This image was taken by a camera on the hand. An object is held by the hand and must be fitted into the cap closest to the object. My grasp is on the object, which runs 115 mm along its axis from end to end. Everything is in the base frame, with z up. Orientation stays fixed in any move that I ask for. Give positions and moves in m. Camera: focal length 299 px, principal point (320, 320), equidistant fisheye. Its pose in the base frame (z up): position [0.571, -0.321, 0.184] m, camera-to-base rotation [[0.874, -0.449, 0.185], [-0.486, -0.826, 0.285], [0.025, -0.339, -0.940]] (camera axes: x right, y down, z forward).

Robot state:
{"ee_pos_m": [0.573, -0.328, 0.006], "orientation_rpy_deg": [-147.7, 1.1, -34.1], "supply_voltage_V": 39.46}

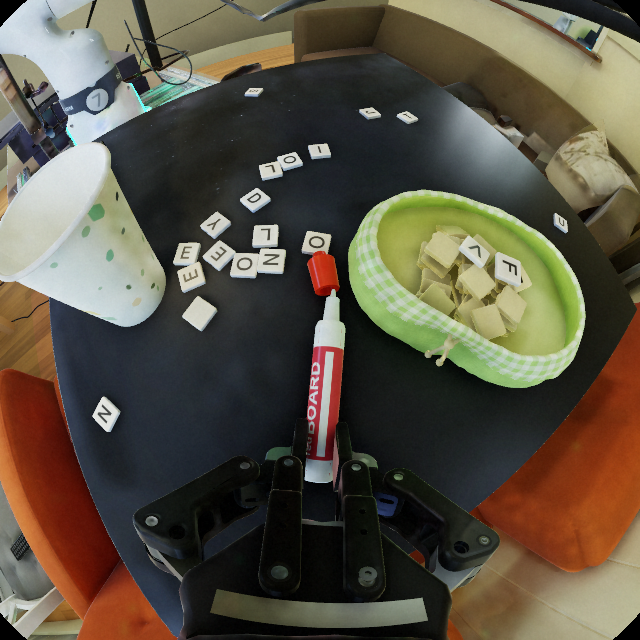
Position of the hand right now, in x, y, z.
[0.573, -0.328, 0.006]
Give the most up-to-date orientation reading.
[-147.7, 1.1, -34.1]
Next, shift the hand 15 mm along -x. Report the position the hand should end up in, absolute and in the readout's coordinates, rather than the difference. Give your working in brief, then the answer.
Now at [0.573, -0.328, 0.006]
Move by [-0.015, 0.000, 0.000]
x: 0.573 - 0.015 = 0.558
y: -0.328 + 0.000 = -0.328
z: 0.006 + 0.000 = 0.006
=> [0.558, -0.328, 0.006]
